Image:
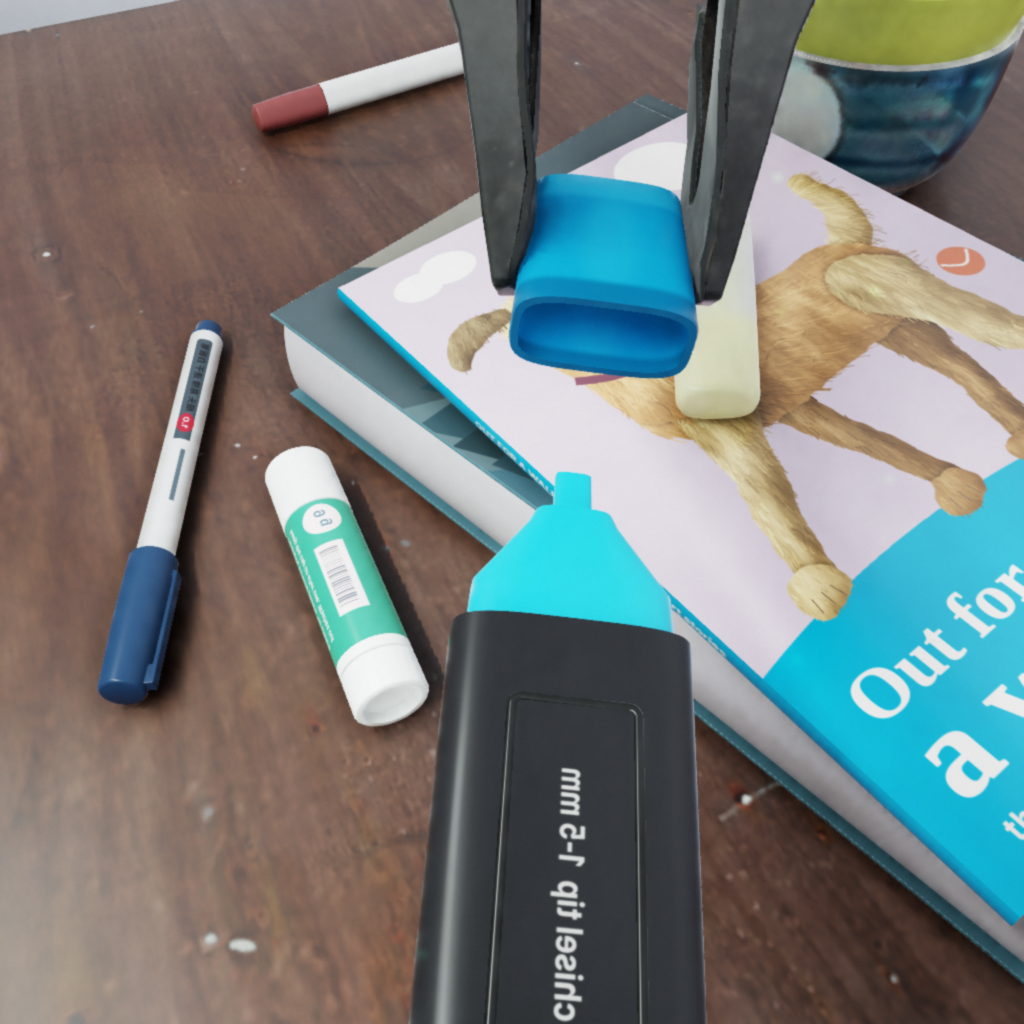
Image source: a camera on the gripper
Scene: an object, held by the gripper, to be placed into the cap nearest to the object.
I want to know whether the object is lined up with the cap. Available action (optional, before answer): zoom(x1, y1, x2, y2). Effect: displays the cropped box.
zoom(270, 210, 790, 730)
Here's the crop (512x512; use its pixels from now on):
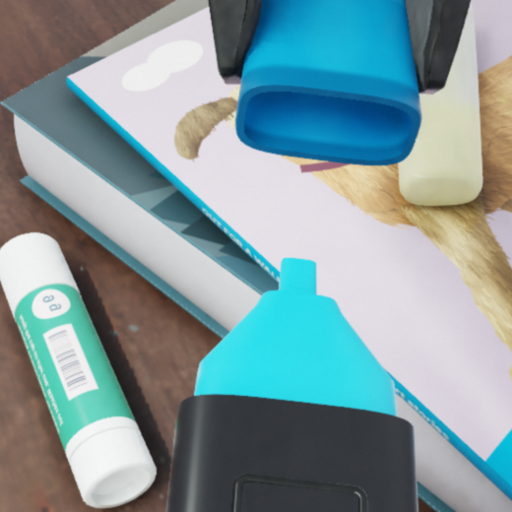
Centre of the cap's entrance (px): (327, 126)
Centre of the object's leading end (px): (298, 259)
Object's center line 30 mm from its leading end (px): (291, 467)
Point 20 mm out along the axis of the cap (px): (325, 226)
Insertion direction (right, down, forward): [0.07, -0.78, 0.62]
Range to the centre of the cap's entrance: 14.3 cm
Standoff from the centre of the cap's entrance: 25.5 mm
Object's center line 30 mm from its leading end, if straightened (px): (290, 462)
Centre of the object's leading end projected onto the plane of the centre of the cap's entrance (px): (303, 128)
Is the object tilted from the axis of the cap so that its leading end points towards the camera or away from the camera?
Towards
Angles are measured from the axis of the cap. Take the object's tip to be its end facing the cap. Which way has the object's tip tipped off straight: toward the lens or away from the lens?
Toward the lens, by 2°.
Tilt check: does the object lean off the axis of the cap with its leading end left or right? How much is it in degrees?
0°
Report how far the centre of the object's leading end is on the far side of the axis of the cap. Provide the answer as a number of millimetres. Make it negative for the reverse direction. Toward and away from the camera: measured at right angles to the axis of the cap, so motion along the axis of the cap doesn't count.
+0.5
